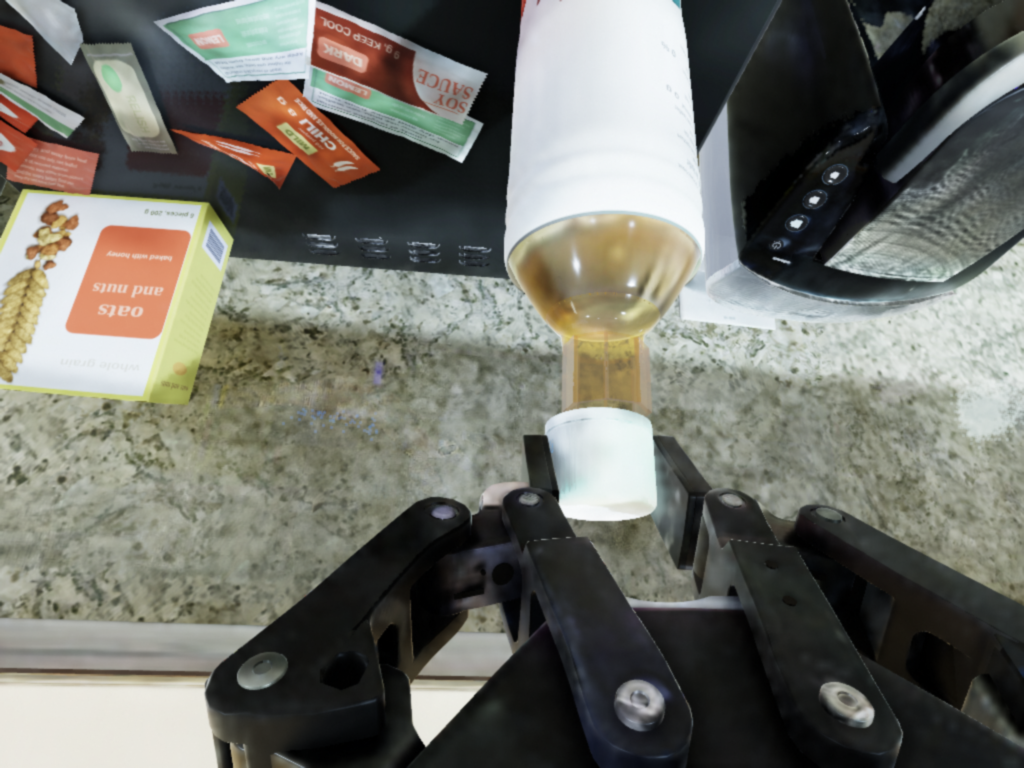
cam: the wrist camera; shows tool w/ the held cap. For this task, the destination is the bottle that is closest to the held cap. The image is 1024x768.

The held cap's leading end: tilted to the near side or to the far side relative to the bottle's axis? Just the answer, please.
far side

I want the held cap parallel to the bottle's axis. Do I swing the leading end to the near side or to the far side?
near side
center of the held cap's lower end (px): (597, 427)
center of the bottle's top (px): (606, 413)
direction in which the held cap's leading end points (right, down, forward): [0.06, -0.89, 0.45]
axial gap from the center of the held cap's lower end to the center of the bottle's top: 5 mm
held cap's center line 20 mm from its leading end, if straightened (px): (598, 494)
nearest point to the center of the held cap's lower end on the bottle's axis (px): (606, 427)
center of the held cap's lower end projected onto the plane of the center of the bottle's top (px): (597, 413)
